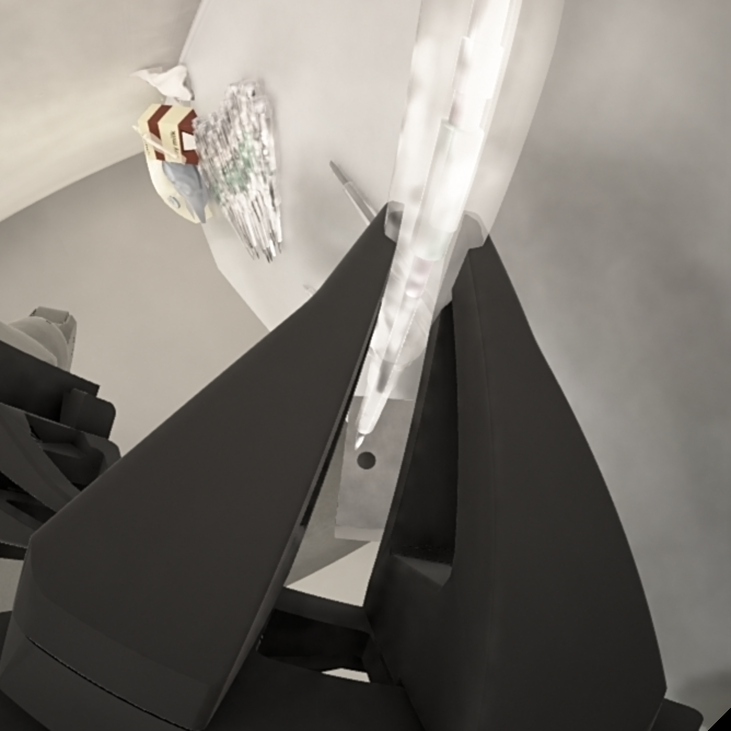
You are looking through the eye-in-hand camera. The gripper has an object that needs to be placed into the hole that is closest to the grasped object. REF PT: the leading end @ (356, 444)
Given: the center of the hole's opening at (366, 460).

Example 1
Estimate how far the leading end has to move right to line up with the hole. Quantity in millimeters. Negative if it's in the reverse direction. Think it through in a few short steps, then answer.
Leading end at (356, 444), hole at (366, 460)
Gap along the axis ≈ 15.2 mm
Pushed straight in, it lands at (354, 456)
Its miss has a component of 12.1 px left
Scale that way ≈ 2.61 px/mm
Offset = 12.1 / 2.61 = 4.6 mm
Final answer: 4.6

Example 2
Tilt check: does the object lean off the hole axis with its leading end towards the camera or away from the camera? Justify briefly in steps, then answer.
If it were straight, the object would be seen about 18° from end-on
It's seen about 23° from end-on
Its back end leans 23 - 18 = 5° away from the camera, so its leading end points towards the camera
Final answer: towards

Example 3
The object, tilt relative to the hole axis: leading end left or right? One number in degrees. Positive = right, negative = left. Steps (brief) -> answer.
Leading end at (356, 444)
50 mm back along its center line: (386, 368)
If it were straight, that would be at (366, 379)
The difference has a component of 17.0 px right
At about 4.18 px/mm, that's 17.0 / 4.18 = 4.1 mm
Its back end leans asin(4.1 / 50) = 5° that way, so its leading end points left
Final answer: -5

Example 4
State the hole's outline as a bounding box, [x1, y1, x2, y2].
[356, 451, 376, 469]

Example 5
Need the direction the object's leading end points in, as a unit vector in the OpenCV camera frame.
[-0.05, 0.64, 0.76]

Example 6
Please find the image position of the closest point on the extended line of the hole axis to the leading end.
(369, 448)
